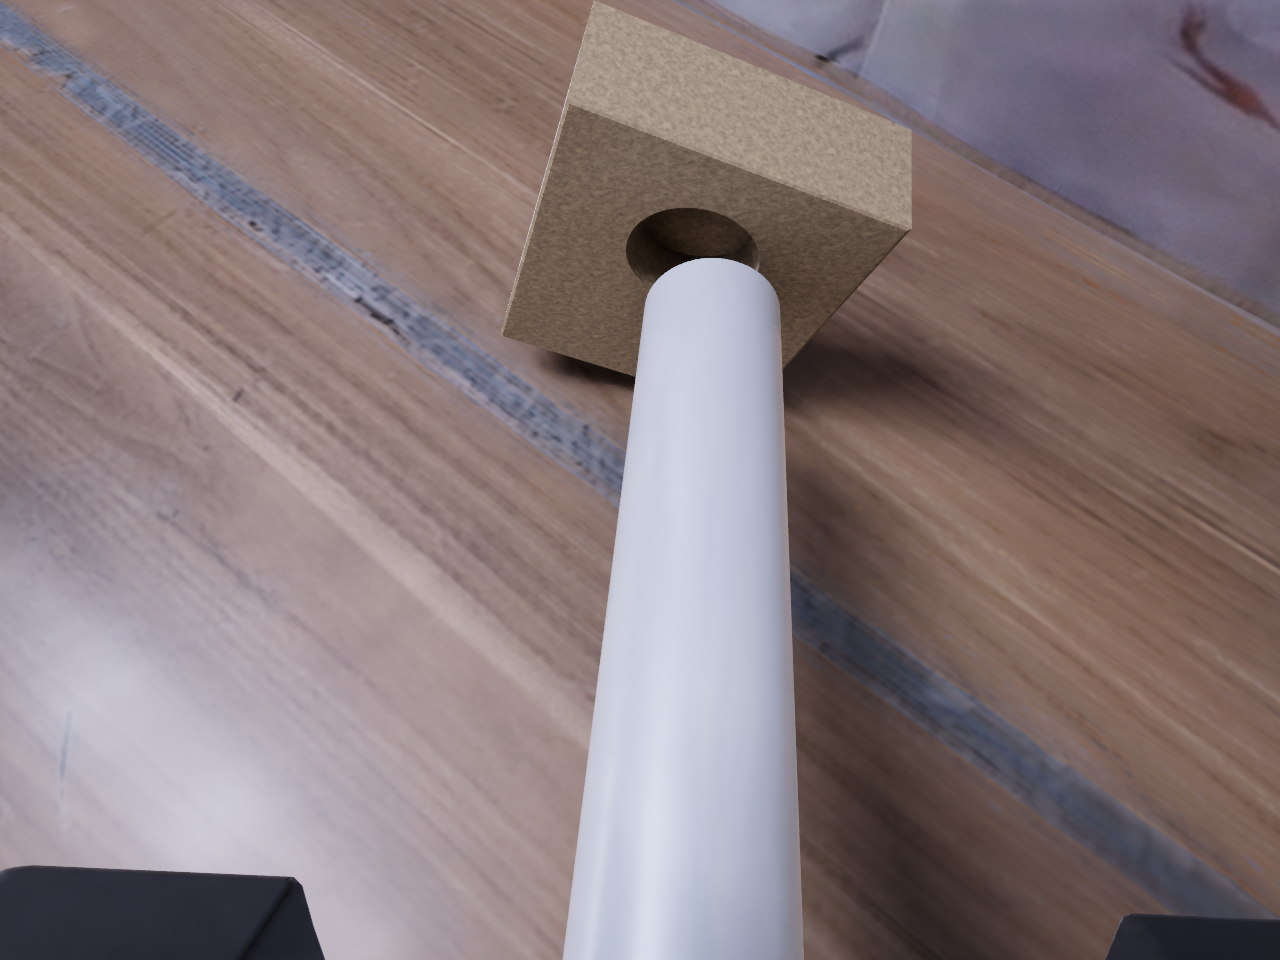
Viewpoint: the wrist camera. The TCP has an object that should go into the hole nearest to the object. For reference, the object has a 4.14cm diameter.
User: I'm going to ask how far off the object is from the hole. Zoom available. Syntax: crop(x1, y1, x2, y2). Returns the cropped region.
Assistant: crop(370, 0, 1150, 780)
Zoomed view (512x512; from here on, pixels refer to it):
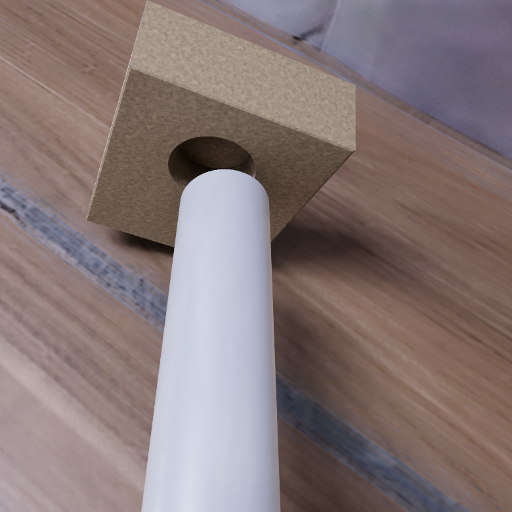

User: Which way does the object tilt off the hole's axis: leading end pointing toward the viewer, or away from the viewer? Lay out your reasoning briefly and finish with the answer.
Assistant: If it were straight, the object would be seen about 51° from end-on
It's seen about 39° from end-on
Its rear end leans 51 - 39 = 12° toward the viewer, so its leading end points away from the viewer
Answer: away

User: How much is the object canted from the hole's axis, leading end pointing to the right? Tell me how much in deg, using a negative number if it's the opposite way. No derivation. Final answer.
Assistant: -3

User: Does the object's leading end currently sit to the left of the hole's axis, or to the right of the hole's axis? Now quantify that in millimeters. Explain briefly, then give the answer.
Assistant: Leading end at (224,204), hole at (211,169)
Gap along the axis ≈ 21.1 mm
Pushed straight in, it lands at (229,169)
Its miss has a component of 17.4 px to the right
Scale that way ≈ 2.05 px/mm
Offset = 17.4 / 2.05 = 8.5 mm
Answer: right, 8.5 mm

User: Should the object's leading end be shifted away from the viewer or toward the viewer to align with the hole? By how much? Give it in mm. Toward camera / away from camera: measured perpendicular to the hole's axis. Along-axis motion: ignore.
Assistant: away, 1.4 mm

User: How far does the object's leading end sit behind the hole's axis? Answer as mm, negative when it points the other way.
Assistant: -1.4
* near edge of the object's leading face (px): (229,167)
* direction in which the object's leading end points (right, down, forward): [0.08, -0.78, 0.62]
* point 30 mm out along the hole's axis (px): (203,218)
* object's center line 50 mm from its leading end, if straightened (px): (211,296)
